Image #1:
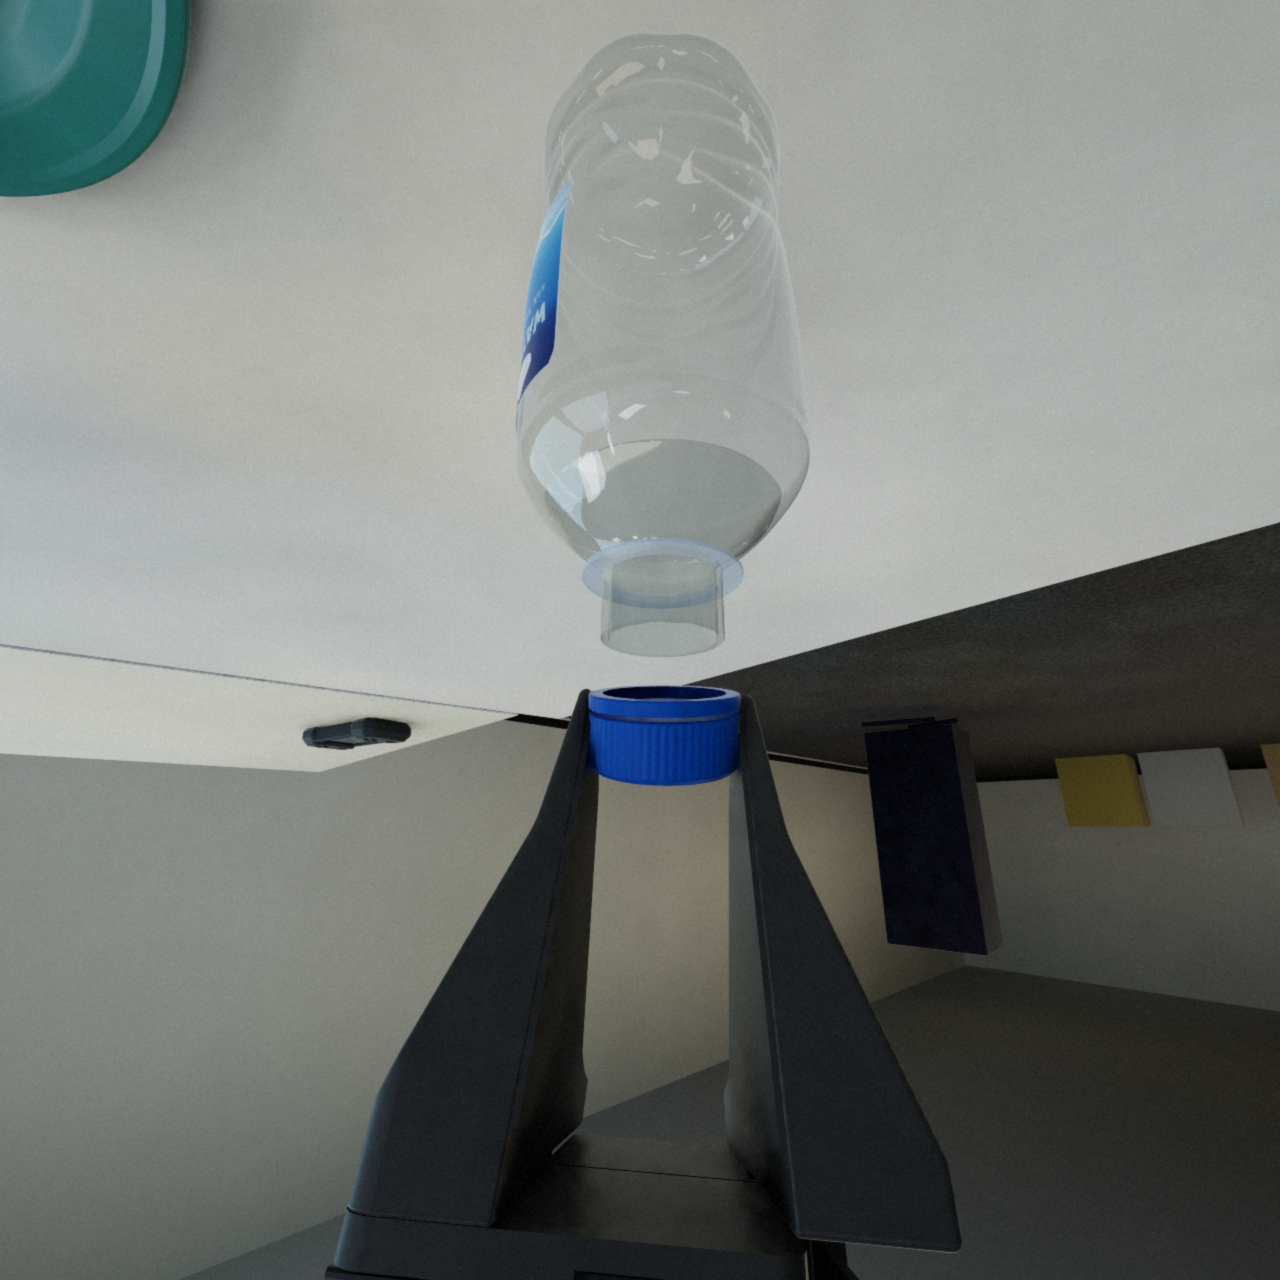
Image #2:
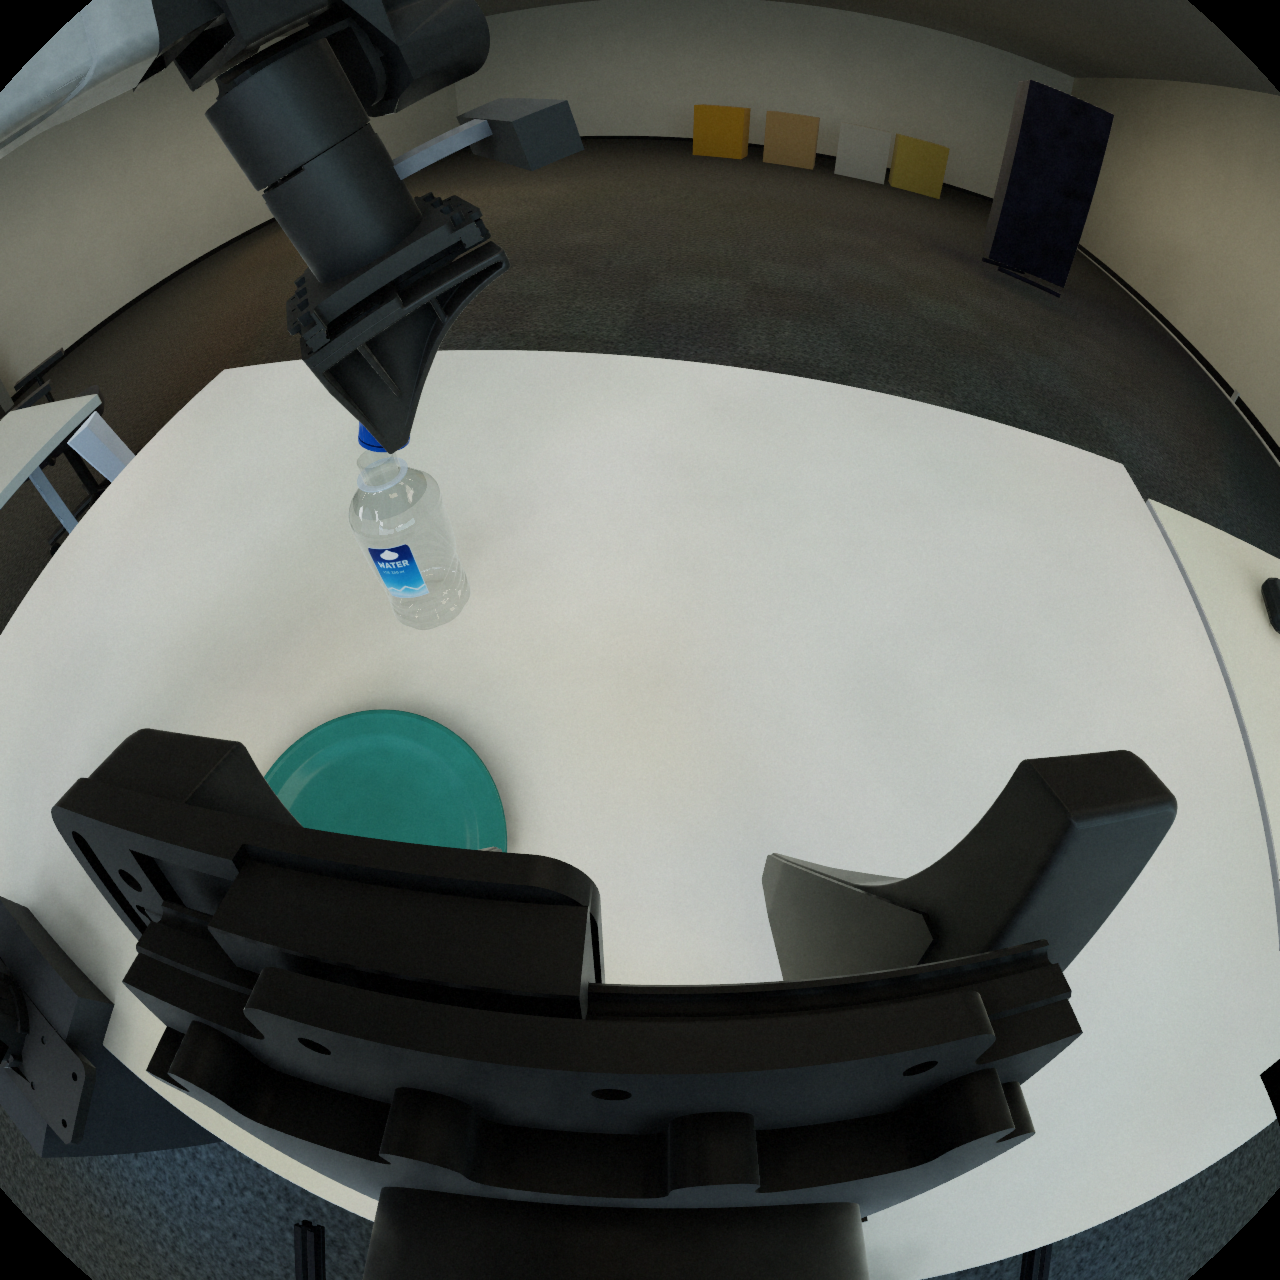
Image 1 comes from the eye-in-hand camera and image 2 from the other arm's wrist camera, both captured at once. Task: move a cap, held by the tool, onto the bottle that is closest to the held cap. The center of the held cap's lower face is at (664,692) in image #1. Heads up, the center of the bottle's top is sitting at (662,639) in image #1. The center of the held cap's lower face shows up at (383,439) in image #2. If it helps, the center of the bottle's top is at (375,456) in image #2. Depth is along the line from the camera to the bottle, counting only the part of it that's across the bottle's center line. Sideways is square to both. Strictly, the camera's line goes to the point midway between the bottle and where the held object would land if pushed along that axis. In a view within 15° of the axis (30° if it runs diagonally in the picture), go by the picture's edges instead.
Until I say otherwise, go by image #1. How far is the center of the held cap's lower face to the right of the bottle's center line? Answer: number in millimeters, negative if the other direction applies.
0.3

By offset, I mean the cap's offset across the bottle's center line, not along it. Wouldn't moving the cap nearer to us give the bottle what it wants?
Yes

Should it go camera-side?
Yes.

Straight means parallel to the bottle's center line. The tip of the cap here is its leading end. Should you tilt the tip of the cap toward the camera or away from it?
away

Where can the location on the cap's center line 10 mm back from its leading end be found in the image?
(664,742)

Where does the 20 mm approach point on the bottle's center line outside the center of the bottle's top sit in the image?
(662,744)

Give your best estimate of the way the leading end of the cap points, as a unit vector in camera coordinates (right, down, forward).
[0.00, -1.00, -0.02]

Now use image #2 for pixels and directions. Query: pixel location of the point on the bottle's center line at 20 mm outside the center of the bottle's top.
(365,428)

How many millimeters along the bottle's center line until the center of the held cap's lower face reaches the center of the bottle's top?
8.6 mm

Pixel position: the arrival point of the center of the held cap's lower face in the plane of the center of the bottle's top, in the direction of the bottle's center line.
(388,451)

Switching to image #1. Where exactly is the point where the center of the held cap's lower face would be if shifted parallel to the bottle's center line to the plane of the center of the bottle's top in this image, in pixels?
(663,651)

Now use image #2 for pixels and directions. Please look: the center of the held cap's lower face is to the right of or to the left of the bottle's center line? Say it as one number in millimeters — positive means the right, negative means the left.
7.8
